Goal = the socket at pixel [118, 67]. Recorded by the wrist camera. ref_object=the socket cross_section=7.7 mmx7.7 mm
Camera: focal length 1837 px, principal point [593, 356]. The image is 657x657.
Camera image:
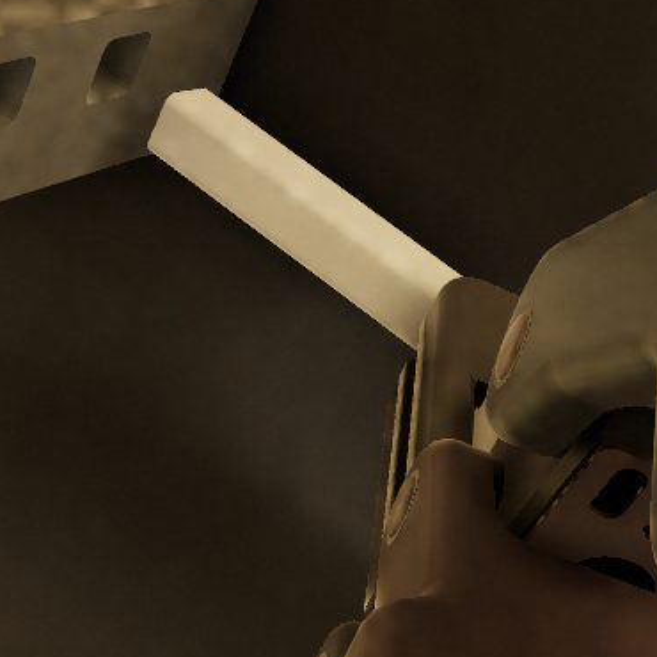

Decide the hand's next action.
Swing the grasped object's tail end 2° toward the top of the picture and 4° further from the camera, pivoting on its leading end. Shift the grasped object 0.9 mm toward the top of the picture and 6.4 mm nearer to the camera. Then guide it straight in.
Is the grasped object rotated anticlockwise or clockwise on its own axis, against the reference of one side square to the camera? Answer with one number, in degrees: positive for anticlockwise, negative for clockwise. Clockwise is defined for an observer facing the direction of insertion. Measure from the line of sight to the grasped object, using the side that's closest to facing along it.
27
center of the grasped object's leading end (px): [178, 119]
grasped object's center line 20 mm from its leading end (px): [321, 225]
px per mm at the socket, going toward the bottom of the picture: 9.9
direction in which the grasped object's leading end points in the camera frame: [-0.78, -0.57, 0.24]
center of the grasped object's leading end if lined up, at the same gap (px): [160, 96]
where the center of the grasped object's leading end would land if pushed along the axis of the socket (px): [137, 91]
